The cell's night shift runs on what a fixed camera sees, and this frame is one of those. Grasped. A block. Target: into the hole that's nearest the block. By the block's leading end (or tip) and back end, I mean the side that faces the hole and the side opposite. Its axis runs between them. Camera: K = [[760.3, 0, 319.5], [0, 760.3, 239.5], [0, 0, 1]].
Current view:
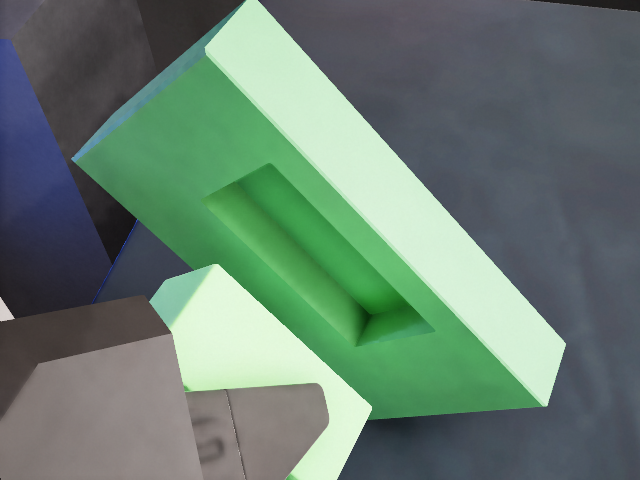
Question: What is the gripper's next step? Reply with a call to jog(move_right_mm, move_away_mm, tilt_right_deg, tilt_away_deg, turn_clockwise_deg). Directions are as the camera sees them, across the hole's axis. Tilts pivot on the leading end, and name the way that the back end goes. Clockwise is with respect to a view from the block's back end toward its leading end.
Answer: jog(0.7, -12.8, 1, -3, 0)

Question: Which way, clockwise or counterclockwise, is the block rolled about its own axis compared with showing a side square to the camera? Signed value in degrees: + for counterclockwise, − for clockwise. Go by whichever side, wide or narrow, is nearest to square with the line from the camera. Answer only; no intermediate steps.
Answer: -25
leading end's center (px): [269, 342]
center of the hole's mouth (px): [317, 265]
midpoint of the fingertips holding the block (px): [284, 409]
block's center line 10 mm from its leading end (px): [250, 373]
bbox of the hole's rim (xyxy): [199, 161, 436, 347]
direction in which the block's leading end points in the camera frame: [0.45, -0.72, 0.52]
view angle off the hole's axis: 58 degrees
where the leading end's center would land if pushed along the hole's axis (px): [303, 284]
